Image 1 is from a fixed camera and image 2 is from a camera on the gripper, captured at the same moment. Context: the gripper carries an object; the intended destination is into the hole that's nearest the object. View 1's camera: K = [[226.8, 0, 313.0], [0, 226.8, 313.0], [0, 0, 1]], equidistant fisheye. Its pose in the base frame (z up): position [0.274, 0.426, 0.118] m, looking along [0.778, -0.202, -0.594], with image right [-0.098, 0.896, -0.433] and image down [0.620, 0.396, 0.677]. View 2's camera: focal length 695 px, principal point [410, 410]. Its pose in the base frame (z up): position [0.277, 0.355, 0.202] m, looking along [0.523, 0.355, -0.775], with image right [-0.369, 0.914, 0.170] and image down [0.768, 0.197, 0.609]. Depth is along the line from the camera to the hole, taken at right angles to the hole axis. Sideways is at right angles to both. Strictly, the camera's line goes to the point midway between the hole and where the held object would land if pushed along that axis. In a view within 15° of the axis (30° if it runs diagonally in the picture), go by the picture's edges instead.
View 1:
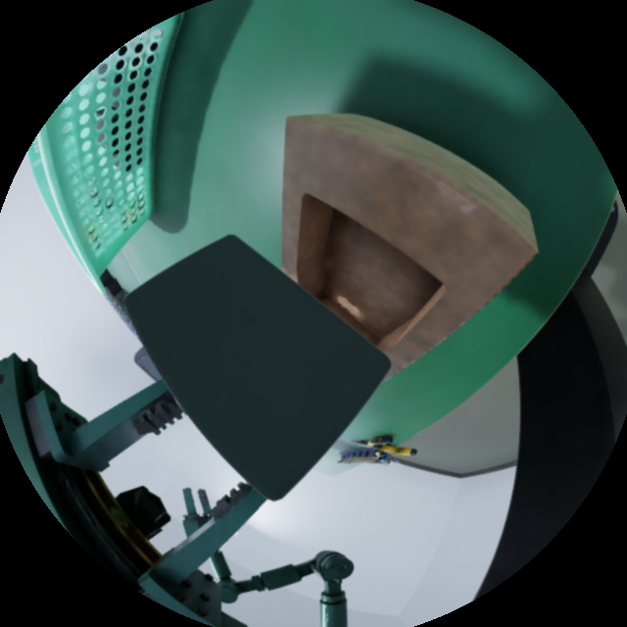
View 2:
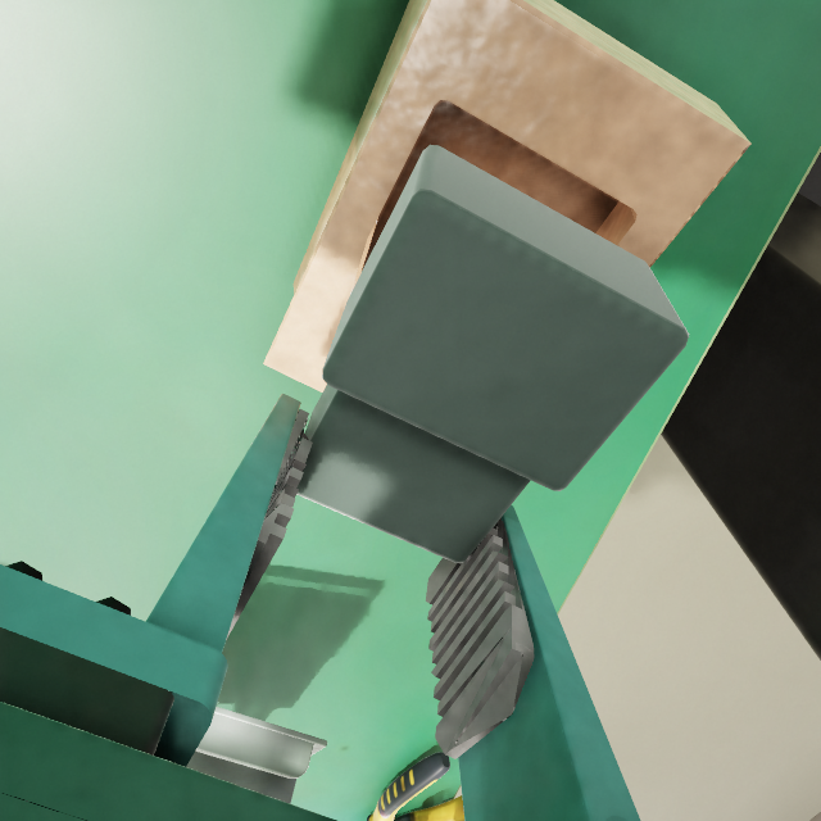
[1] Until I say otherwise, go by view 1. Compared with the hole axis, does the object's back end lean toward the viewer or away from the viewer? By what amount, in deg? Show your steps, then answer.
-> If it were straight, the object would be seen about 75° from end-on
It's seen about 70° from end-on
Its back end leans 75 - 70 = 5° toward the viewer, so its leading end points away from the viewer
So: toward, 5°
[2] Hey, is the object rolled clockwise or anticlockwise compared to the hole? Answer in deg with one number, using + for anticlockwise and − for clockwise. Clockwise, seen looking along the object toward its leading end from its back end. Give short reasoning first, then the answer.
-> Across its leading end, its midline runs from [240, 305] to [346, 402]
Matched to the hole, that would run from [240, 305] to [346, 402]
So it's rolled about 0°
So: 0
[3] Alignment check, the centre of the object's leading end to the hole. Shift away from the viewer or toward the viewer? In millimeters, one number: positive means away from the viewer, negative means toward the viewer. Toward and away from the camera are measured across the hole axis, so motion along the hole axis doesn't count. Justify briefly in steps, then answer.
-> View 1: leading end at [288, 351], hole at [343, 300]
View 2: leading end at [457, 341], hole at [465, 280]
Let g be the gap along the axis, d the offset away from view 1's camera, and s the offset downward in view 1
s ≈ 0.1 mm
In view 1 it looks 22.6 mm out along the axis: 0.83 g + 0.56 d = 22.6
In view 2 it looks 0.5 mm across the axis (right is positive): -0.59 d + 0.81 s = 0.5
Solving: g = 27.7 mm, d = -0.7 mm
So: 0.7
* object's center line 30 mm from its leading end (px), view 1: [212, 418]
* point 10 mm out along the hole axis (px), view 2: [461, 301]
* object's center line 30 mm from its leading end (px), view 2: [455, 425]
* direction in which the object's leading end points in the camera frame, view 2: [0.07, -0.54, 0.84]
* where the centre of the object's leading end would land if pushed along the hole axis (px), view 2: [467, 278]
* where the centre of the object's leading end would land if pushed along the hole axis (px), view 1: [344, 299]
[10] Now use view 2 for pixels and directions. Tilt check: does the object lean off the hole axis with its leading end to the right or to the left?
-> left
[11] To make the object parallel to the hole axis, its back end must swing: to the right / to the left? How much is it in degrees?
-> left, 3°
